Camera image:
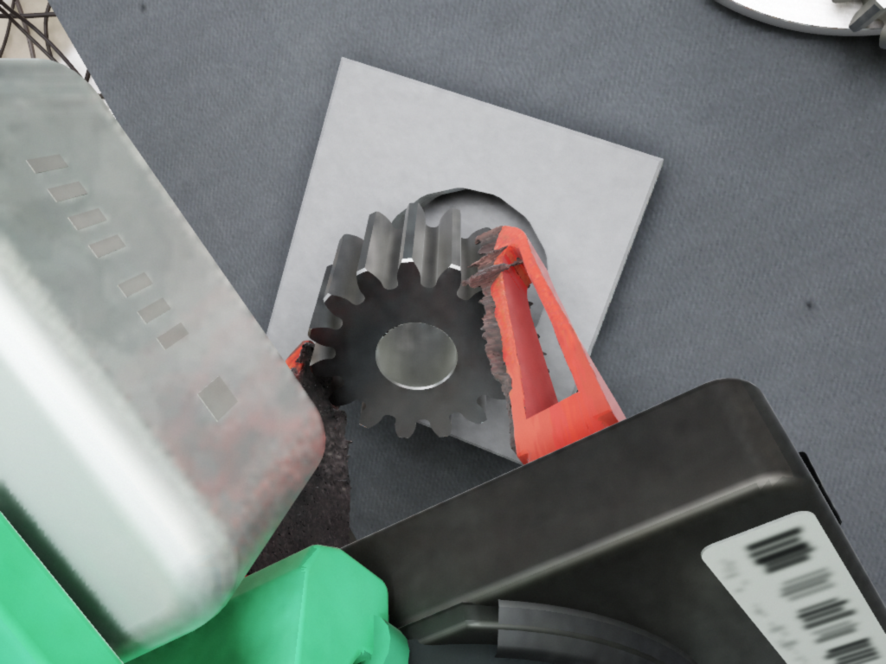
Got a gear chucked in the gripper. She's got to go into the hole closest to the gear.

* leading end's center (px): (421, 291)
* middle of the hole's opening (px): (459, 279)
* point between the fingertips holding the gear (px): (418, 312)
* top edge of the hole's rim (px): (459, 187)
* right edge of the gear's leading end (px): (518, 282)
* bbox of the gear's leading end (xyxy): [326, 203, 516, 368]
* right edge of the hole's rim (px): (549, 281)
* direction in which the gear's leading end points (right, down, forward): [0.02, -0.55, 0.84]
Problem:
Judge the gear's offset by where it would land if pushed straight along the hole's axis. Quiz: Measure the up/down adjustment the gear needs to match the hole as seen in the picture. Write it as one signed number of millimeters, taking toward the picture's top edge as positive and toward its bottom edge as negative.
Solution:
-0.8 mm
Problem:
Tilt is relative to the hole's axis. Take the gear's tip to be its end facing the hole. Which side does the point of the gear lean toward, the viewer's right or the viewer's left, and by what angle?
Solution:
The viewer's left, 12.7°
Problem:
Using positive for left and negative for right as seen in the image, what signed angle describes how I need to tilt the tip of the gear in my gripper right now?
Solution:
-12.7°
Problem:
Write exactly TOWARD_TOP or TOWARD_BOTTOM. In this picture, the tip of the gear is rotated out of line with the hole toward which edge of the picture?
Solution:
TOWARD_TOP
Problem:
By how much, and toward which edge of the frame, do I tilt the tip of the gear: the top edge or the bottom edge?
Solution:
23.8° toward the bottom edge
